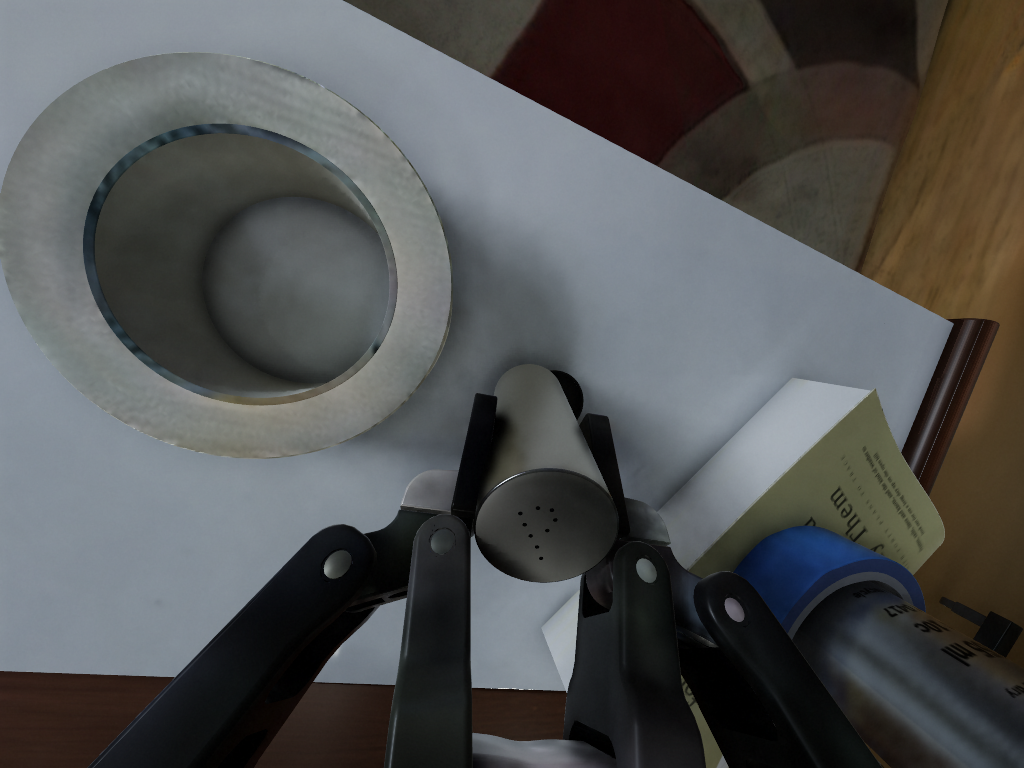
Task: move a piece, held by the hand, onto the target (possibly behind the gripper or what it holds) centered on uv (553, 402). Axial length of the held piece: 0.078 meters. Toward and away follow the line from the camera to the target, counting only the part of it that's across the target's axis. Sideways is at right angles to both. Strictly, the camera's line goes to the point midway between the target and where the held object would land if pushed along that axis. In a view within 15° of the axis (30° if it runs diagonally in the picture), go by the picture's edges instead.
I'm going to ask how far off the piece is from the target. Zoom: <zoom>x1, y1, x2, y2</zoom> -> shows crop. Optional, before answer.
<zoom>420, 270, 770, 620</zoom>
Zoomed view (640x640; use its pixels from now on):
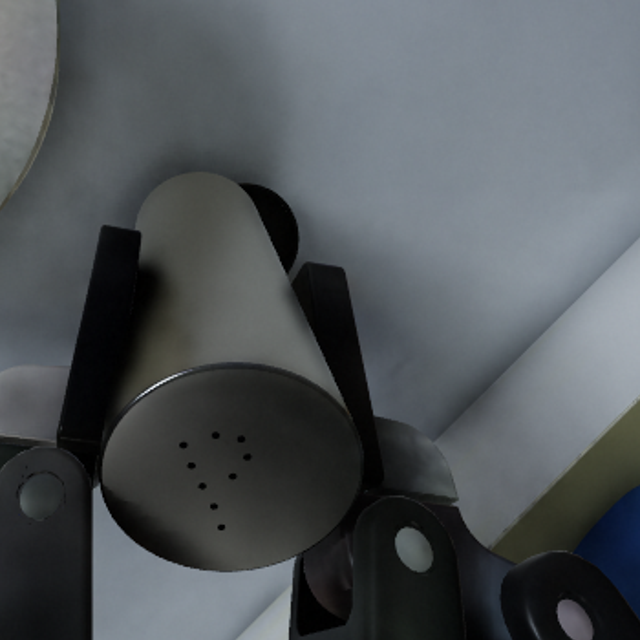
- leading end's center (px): [197, 232]
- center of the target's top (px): [243, 242]
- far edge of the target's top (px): [290, 271]
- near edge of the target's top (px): [194, 212]
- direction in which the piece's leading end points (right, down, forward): [0.00, -0.33, 0.94]
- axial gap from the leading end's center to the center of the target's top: 8.4 mm
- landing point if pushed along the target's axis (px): [190, 226]
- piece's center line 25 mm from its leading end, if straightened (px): [227, 252]

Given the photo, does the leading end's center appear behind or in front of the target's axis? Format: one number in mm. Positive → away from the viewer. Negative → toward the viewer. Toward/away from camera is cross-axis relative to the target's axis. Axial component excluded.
-15.4

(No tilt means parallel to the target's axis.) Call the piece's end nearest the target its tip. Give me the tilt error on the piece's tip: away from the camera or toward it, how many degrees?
Away from the camera, 3.1°

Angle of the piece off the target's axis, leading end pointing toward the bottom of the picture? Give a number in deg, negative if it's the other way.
-16.2

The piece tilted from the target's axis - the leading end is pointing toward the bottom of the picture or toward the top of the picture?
up

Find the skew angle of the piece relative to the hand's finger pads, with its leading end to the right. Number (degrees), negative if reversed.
1.3
